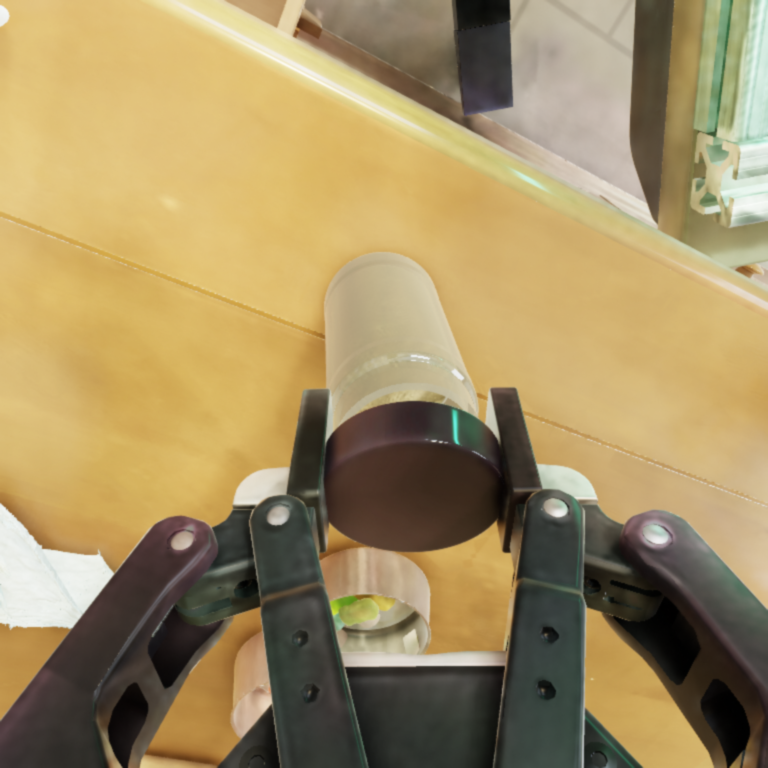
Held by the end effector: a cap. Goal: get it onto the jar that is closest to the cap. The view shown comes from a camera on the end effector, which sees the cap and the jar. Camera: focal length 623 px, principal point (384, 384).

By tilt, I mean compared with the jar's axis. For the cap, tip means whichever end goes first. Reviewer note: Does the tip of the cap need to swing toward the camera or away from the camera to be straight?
The tip needs to swing 10° away from the camera.
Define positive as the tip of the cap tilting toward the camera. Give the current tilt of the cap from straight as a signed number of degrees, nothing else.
10
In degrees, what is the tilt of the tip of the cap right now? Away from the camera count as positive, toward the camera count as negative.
-10°
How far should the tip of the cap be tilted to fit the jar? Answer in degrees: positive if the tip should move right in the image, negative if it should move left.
-7°
